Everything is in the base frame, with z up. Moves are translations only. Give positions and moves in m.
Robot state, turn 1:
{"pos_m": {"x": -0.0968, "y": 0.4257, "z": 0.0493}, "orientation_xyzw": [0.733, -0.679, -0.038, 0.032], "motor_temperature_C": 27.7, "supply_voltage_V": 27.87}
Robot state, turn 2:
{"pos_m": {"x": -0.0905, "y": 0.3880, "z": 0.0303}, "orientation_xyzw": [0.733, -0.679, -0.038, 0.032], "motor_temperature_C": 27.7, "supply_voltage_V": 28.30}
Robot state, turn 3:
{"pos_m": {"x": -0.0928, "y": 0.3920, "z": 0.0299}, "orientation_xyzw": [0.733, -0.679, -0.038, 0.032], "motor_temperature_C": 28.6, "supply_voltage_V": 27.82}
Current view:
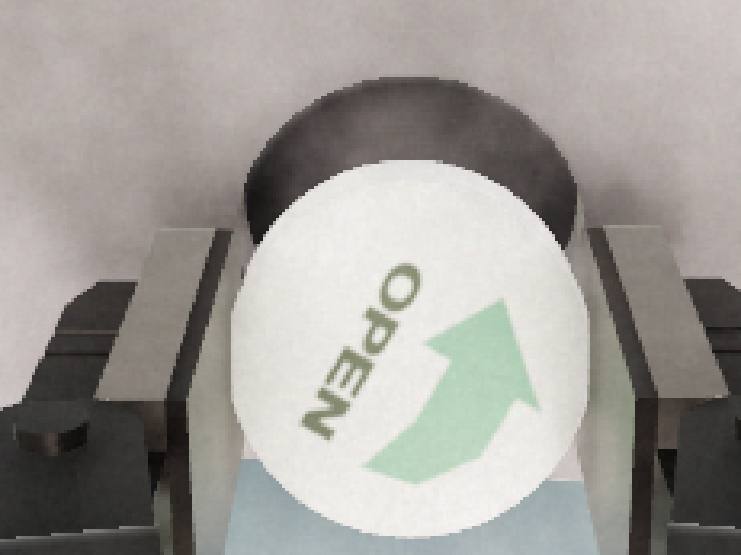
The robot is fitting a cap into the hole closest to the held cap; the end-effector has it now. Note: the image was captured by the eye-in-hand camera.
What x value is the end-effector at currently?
-0.0928

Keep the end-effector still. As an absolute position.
{"x": -0.0928, "y": 0.3920, "z": 0.0299}

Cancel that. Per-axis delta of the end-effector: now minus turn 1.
{"x": 0.0040, "y": -0.0337, "z": -0.0194}
